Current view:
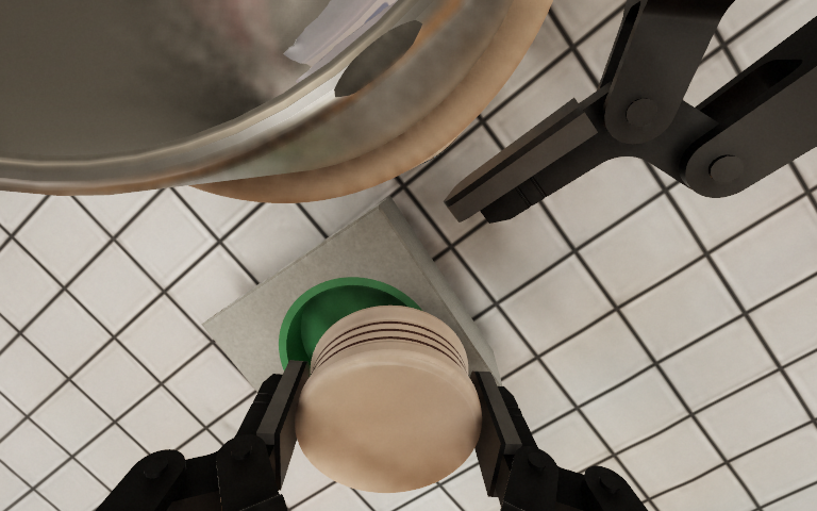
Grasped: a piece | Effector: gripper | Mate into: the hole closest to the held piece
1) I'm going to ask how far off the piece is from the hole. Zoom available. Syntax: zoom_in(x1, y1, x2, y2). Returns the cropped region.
zoom_in(210, 101, 620, 511)
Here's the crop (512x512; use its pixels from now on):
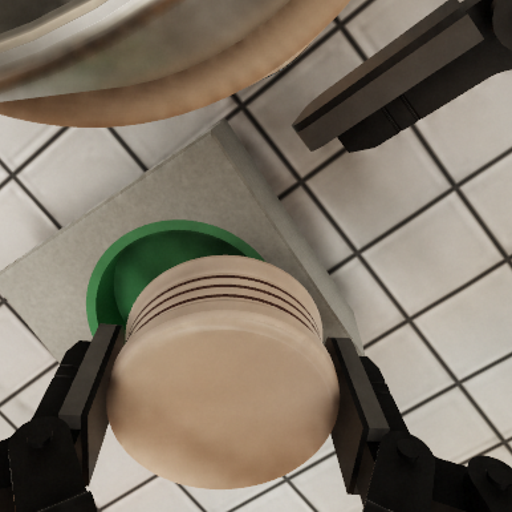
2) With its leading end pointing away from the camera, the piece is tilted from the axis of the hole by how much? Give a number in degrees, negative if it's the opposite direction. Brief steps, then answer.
Leading end at (225,338)
30 mm back along its center line: (224,413)
If it were straight, that would be at (210,401)
The difference has a component of 8.9 px away from the camera
At about 3.08 px/mm, that's 8.9 / 3.08 = 2.9 mm
Its tail end leans asin(2.9 / 30) = 6° that way, so its leading end points toward the camera
Answer: -6
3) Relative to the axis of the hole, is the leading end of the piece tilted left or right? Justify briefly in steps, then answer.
Leading end at (225,338)
30 mm back along its center line: (224,413)
If it were straight, that would be at (210,401)
The difference has a component of 17.1 px right
At about 3.68 px/mm, that's 17.1 / 3.68 = 4.6 mm
Its tail end leans asin(4.6 / 30) = 9° that way, so its leading end points left
Answer: Left
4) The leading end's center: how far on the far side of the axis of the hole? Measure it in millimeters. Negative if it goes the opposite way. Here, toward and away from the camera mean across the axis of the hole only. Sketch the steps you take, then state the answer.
Leading end at (225,338), hole at (184,316)
Gap along the axis ≈ 13.1 mm
Pushed straight in, it lands at (229,318)
Its miss has a component of 12.4 px toward the camera
Scale that way ≈ 2.45 px/mm
Offset = 12.4 / 2.45 = 5.1 mm
Answer: -5.1
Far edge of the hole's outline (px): (162,389)
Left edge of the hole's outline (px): (97,288)
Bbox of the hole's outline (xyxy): [95, 230, 276, 394]
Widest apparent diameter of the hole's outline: 183 px
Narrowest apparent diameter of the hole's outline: 161 px
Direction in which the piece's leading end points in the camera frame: [-0.04, -0.39, 0.92]
